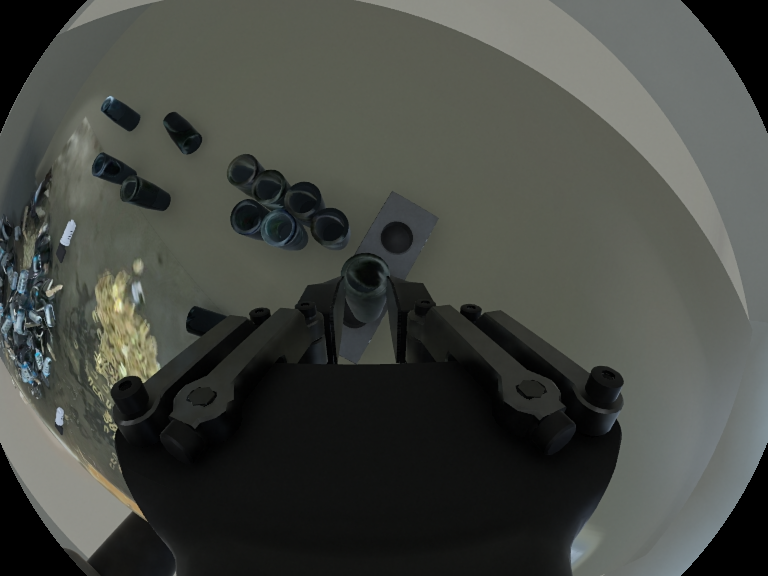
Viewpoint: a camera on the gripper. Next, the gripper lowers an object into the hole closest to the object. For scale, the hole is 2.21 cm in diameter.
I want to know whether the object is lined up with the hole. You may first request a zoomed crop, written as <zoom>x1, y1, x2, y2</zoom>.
<zoom>280, 270, 430, 420</zoom>
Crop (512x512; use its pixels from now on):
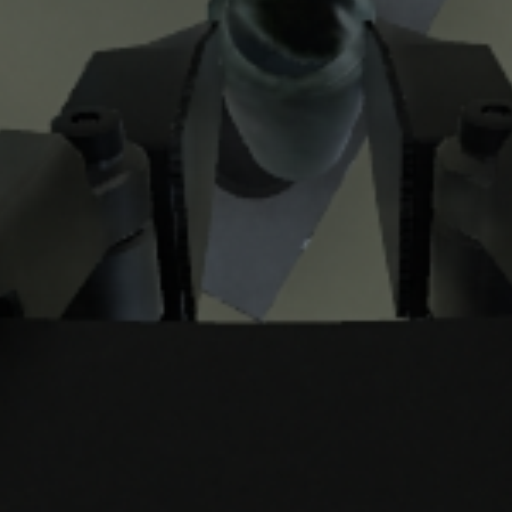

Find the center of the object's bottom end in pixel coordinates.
x=296, y=133

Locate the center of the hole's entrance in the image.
x=254, y=144

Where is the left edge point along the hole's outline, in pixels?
x=197, y=144

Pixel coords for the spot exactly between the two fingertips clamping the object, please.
x=292, y=35

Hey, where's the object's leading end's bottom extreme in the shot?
x=296, y=181

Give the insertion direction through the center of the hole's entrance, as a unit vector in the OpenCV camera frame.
[-0.07, -0.03, 1.00]

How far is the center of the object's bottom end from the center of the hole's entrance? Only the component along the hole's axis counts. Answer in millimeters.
Unclear when looking along the axis: roughly 2 to 23 mm. A look from the side would help.

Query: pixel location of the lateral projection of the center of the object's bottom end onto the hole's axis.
x=253, y=148

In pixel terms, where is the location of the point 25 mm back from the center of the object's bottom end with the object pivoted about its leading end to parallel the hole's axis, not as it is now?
x=298, y=148

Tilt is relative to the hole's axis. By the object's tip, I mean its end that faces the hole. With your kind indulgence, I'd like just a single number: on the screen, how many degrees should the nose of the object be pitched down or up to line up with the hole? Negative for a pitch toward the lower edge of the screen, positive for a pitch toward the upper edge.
+24.4°

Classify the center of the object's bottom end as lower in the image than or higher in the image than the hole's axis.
Higher

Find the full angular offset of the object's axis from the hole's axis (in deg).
24.4
